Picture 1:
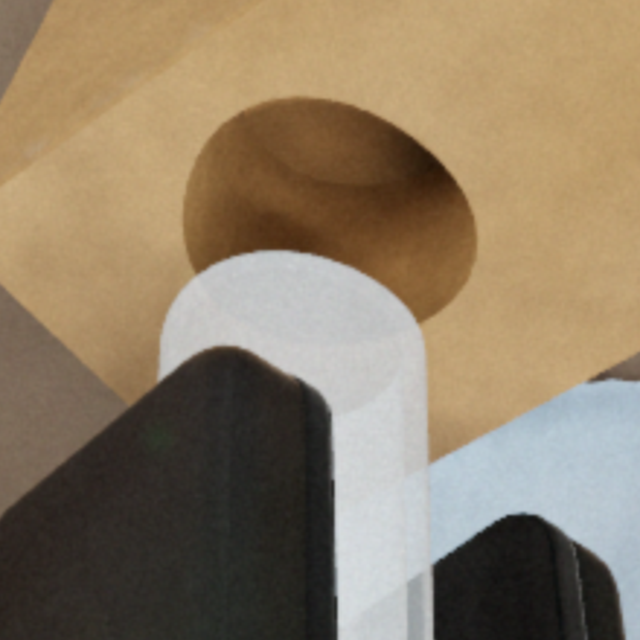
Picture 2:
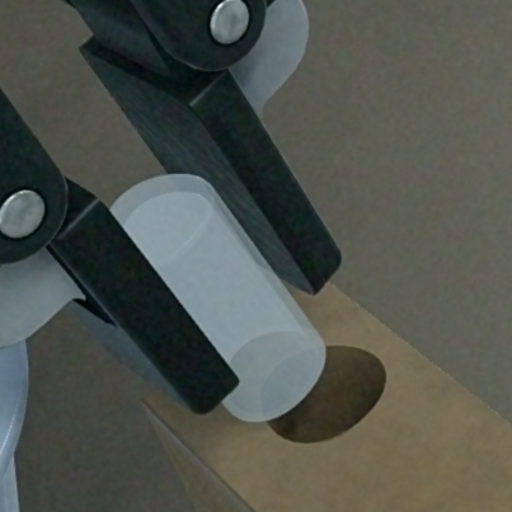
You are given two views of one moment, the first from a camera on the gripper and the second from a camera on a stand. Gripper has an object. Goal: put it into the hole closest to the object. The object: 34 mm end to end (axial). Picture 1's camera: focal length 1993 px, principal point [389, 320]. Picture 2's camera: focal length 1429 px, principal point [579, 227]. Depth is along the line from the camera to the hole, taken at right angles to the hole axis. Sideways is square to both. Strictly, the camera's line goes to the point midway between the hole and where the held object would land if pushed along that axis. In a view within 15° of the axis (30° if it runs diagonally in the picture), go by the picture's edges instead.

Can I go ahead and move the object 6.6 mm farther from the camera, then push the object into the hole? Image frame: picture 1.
No. That move goes the wrong way. Swing the object's back end 9.4° left and 5.1° closer to the camera, pivoting on its leading end. Shift the object 6.6 mm closer to the camera. Then slide it straight in.
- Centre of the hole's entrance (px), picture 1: [324, 229]
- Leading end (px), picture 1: [288, 349]
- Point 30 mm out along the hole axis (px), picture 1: [235, 587]
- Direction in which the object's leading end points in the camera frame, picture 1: [-0.03, -0.69, 0.72]
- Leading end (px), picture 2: [271, 370]
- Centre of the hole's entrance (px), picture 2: [322, 391]
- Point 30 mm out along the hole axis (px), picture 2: [261, 232]
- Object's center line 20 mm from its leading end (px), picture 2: [207, 286]
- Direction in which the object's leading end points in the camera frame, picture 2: [0.24, 0.61, 0.76]
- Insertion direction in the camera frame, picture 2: [0.13, 0.73, 0.67]
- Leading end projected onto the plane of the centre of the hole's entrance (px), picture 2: [278, 387]
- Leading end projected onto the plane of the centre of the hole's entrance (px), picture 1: [297, 313]

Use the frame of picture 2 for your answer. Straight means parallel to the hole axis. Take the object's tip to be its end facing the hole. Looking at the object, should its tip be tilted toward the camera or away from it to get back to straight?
toward

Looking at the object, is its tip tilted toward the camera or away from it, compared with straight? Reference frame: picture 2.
away
